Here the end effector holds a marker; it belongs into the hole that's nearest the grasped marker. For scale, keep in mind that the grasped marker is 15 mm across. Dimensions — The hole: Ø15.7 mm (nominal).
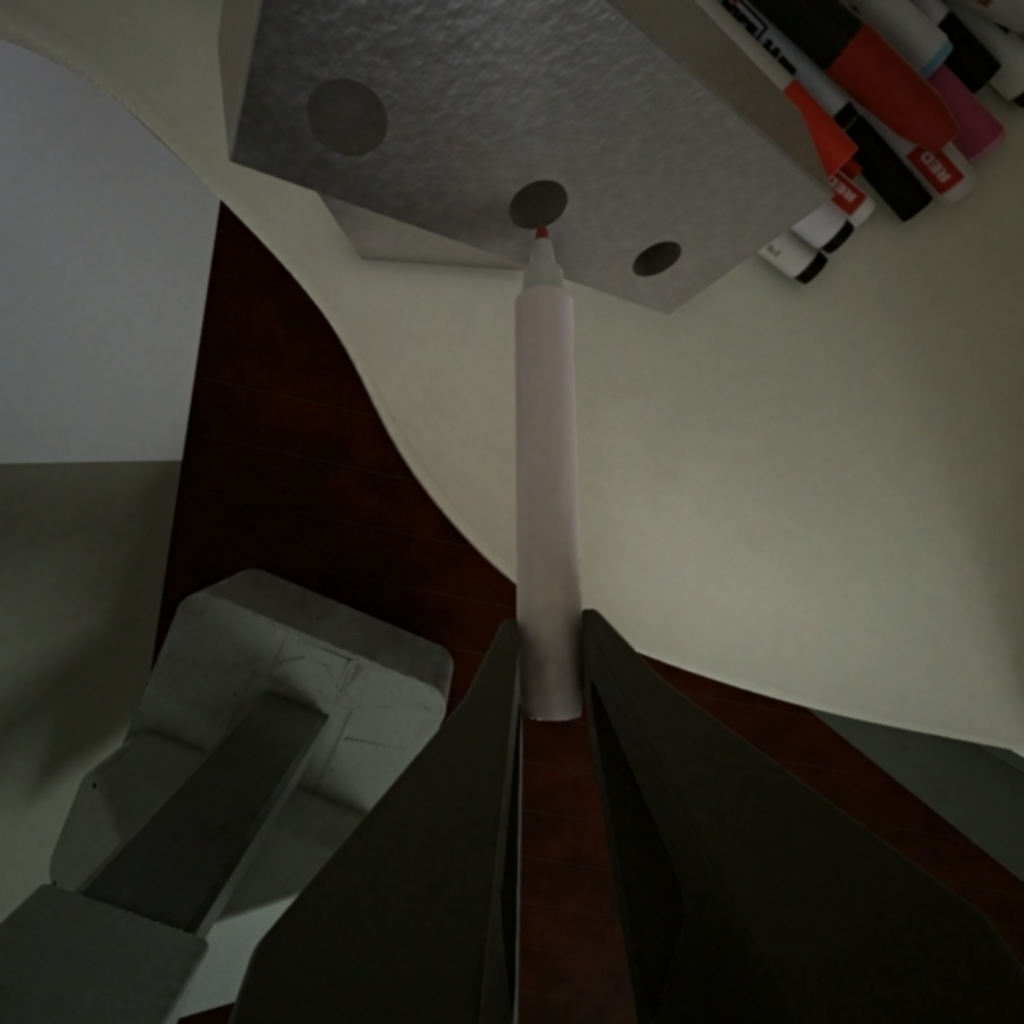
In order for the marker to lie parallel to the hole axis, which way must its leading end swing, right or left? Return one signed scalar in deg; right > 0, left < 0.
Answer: -10.8
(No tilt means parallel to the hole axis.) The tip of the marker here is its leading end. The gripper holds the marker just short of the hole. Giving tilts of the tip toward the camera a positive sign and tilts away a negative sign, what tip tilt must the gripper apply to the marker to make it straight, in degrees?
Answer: +2.8°
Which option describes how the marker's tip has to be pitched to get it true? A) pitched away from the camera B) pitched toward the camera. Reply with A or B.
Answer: B
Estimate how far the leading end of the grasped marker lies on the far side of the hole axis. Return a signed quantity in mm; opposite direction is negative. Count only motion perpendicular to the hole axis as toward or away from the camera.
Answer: 3.4
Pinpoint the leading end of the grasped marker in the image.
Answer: [541, 225]
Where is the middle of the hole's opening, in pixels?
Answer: [538, 206]
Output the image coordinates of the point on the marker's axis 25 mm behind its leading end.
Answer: [543, 308]
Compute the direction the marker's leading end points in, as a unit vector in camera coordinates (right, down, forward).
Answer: [0.00, -0.98, 0.22]
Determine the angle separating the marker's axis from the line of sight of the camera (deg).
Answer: 48.0
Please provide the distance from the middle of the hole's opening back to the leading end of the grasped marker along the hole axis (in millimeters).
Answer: 3.1
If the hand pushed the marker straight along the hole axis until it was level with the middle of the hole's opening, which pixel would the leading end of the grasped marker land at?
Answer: [539, 216]
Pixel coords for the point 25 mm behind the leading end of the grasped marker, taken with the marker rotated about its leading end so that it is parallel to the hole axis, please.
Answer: [562, 307]
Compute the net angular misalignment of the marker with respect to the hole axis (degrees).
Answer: 11.2
